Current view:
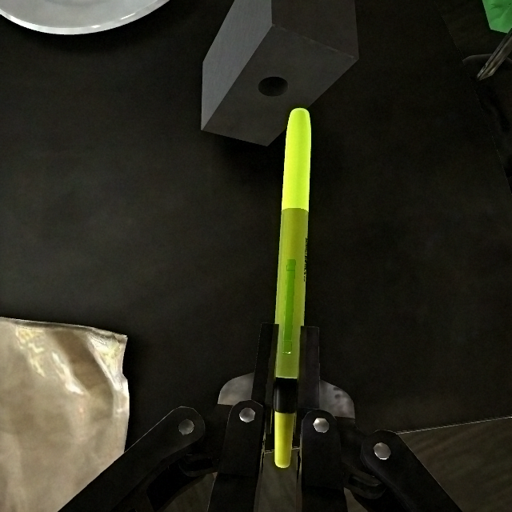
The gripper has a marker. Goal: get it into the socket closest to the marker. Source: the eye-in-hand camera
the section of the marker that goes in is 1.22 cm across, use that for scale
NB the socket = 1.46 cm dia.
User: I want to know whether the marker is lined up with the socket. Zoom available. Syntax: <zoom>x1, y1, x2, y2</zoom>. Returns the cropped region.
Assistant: <zoom>220, 70, 360, 210</zoom>
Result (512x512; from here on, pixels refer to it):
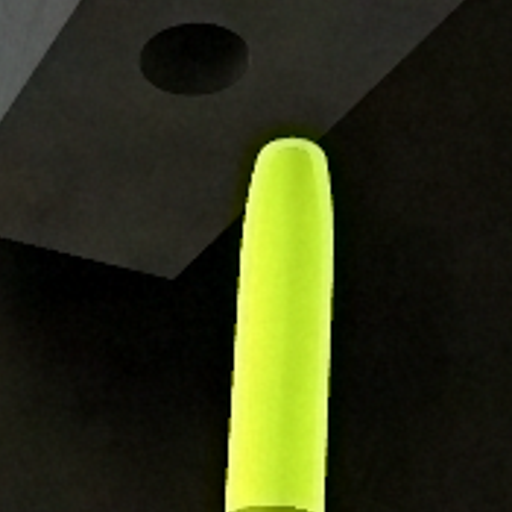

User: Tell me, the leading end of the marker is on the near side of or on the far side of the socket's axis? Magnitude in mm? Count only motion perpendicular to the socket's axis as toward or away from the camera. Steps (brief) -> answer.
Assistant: Leading end at (291, 153), socket at (194, 60)
Gap along the axis ≈ 10.1 mm
Pushed straight in, it lands at (289, 86)
Its miss has a component of 31.9 px to the far side
Scale that way ≈ 4.83 px/mm
Offset = 31.9 / 4.83 = 6.6 mm
So: far side, 6.6 mm

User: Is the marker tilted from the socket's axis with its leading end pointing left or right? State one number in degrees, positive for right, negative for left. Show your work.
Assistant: Leading end at (291, 153)
30 mm back along its center line: (281, 364)
If it were straight, that would be at (299, 362)
The difference has a component of 18.4 px left
At about 7.82 px/mm, that's 18.4 / 7.82 = 2.4 mm
Its back end leans asin(2.4 / 30) = 5° that way, so its leading end points right
So: 5

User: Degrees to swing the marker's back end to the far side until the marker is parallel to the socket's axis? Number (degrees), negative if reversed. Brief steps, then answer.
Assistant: Leading end at (291, 153)
30 mm back along its center line: (281, 364)
If it were straight, that would be at (299, 362)
The difference has a component of 1.6 px to the far side
At about 3.45 px/mm, that's 1.6 / 3.45 = 0.5 mm
Its back end leans asin(0.5 / 30) = 1° that way, so its leading end points to the near side
So: -1

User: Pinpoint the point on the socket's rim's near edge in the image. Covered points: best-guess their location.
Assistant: (191, 22)

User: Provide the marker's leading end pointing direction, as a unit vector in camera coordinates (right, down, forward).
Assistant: [0.07, -0.98, 0.20]

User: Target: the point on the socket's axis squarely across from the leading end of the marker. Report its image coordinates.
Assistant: (196, 129)
